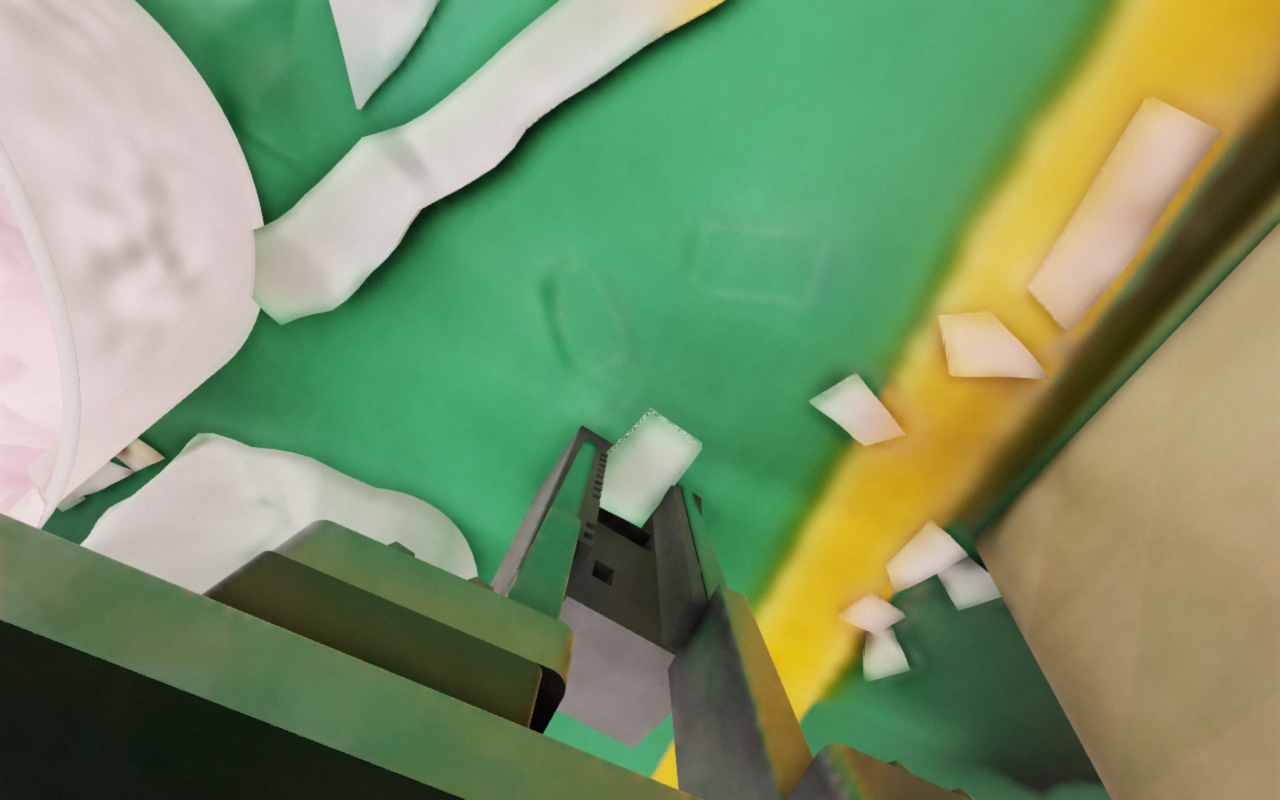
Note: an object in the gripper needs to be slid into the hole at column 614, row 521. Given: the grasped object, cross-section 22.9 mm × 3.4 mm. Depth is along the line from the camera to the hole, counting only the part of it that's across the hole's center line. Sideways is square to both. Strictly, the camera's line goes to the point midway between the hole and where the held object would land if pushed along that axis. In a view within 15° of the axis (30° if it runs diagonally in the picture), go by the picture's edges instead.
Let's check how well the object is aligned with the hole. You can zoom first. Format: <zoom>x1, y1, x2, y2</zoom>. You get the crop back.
<zoom>430, 360, 710, 640</zoom>
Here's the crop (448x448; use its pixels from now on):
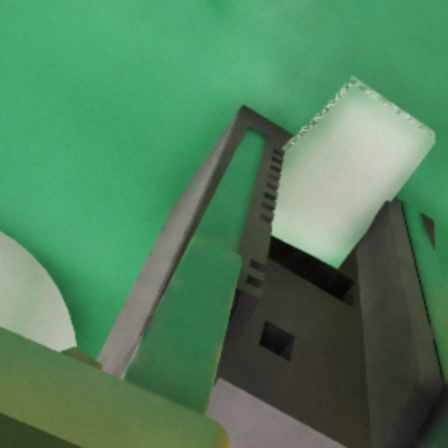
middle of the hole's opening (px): (295, 258)
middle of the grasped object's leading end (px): (285, 236)
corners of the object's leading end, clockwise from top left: (233, 202), (336, 258), (336, 269), (230, 214)
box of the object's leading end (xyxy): [230, 202, 336, 269]
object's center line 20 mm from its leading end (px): (348, 165)
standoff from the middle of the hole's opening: 0.009 m
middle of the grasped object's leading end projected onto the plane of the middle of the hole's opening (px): (259, 270)

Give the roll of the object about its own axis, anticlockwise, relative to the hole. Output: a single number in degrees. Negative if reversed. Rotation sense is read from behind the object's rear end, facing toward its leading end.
7

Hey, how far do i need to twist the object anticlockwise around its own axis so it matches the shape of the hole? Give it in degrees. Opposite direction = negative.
-7

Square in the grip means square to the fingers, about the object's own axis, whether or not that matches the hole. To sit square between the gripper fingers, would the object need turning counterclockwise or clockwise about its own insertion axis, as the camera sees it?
Clockwise

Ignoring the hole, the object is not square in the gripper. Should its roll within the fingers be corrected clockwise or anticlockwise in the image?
Clockwise

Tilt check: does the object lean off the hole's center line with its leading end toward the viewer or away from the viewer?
away

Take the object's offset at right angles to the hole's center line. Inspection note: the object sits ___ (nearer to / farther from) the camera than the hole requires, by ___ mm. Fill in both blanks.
Nearer to, 10 mm
